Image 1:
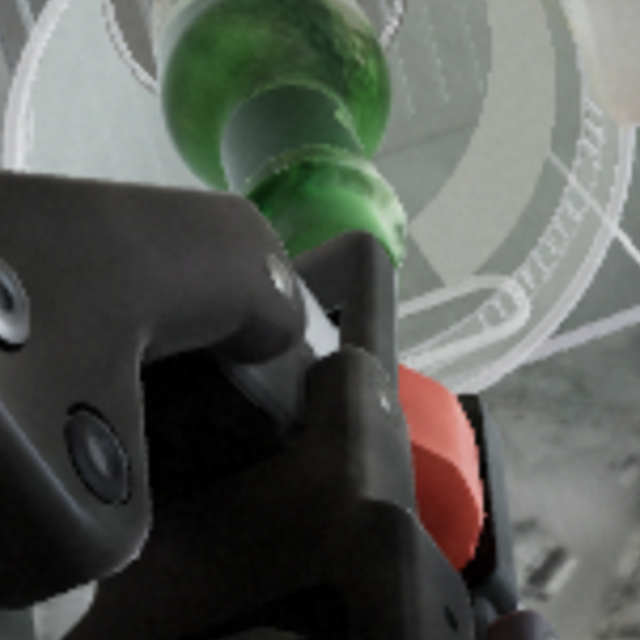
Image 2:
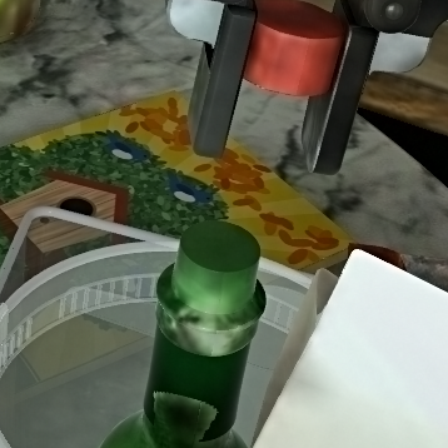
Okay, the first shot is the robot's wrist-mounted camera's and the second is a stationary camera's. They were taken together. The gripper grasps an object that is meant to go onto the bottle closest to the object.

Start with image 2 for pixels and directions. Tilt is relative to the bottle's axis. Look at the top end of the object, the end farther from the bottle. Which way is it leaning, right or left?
Right
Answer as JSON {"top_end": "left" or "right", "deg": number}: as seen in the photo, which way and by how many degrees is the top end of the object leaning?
{"top_end": "right", "deg": 3}
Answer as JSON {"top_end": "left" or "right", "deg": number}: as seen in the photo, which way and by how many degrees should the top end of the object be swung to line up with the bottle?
{"top_end": "left", "deg": 3}
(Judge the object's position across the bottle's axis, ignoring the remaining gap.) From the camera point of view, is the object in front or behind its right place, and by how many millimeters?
Behind, 1 mm
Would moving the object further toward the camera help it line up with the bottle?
Yes
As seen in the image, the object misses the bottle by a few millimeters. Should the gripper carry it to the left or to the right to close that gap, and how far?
To the left, 7 mm
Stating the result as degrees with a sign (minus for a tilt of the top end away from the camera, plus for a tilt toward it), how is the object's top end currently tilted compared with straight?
-9°
